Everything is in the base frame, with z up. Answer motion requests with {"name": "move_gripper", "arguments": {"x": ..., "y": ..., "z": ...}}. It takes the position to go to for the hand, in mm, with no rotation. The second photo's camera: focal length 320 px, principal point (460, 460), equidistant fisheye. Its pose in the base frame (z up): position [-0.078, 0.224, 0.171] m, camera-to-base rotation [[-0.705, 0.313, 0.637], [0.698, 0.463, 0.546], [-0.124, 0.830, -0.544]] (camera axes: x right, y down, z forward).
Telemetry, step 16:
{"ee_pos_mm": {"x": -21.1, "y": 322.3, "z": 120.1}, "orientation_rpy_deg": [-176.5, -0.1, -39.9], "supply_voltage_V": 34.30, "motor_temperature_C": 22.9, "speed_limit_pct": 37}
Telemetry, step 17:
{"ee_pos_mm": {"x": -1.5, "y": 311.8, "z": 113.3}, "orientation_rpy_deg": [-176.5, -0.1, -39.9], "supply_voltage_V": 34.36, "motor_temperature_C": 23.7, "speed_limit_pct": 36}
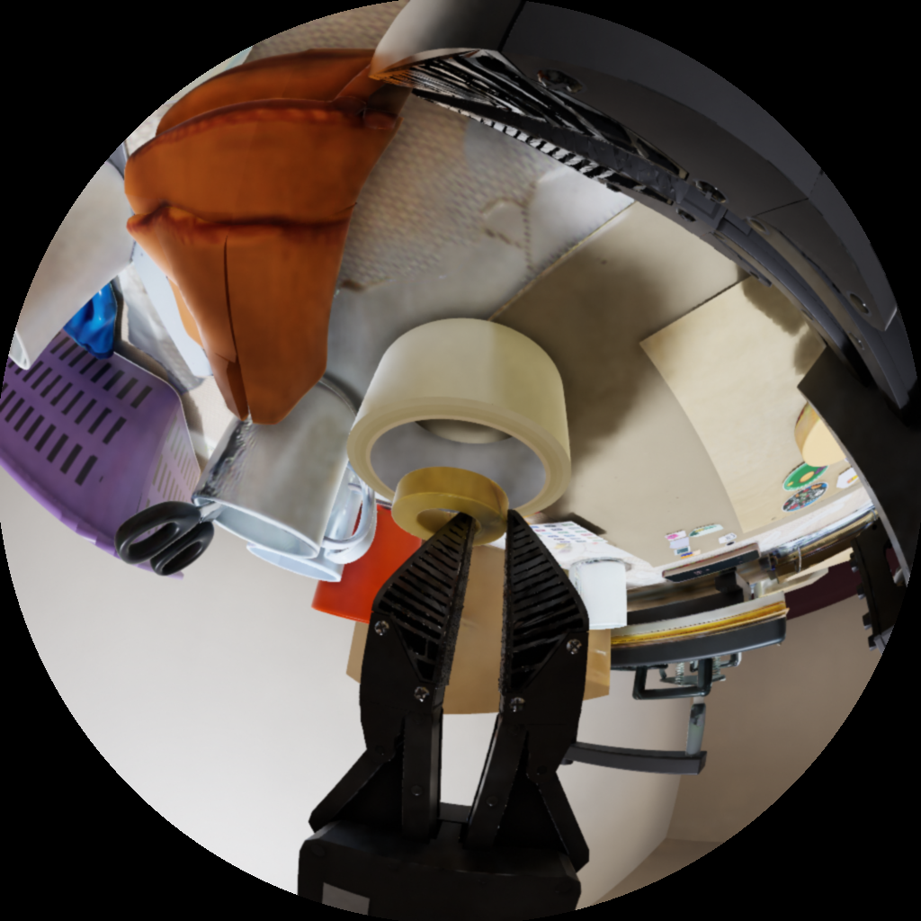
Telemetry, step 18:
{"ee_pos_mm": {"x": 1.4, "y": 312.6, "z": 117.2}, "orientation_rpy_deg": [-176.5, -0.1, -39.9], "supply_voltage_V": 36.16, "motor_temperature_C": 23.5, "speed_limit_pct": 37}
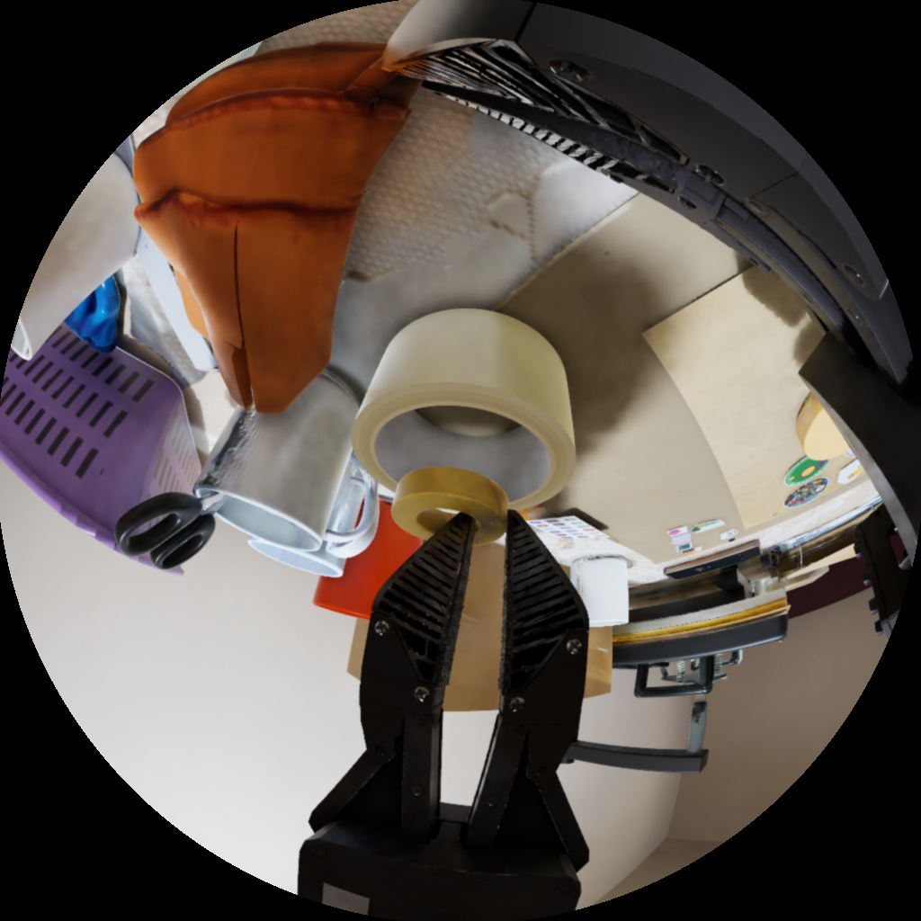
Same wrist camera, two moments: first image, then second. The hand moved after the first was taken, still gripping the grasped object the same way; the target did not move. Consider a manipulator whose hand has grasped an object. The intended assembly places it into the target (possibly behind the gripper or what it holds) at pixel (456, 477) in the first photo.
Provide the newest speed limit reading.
37%

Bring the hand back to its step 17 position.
{"name": "move_gripper", "arguments": {"x": -1.5, "y": 311.8, "z": 113.3}}
